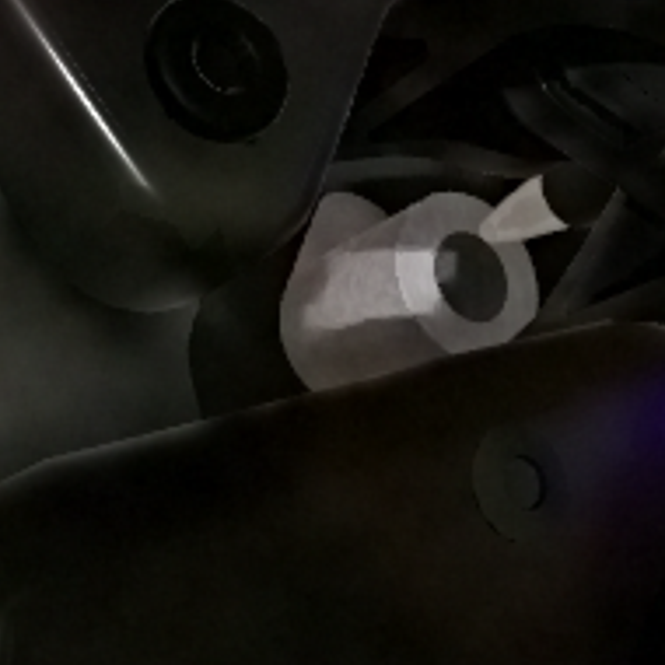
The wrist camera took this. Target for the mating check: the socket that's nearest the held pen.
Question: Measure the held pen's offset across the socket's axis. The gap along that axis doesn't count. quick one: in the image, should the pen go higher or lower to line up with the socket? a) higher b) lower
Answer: b
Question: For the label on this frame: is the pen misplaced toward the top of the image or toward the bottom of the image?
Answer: Top
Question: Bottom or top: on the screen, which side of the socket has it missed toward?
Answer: top
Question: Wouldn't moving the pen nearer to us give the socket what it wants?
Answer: No
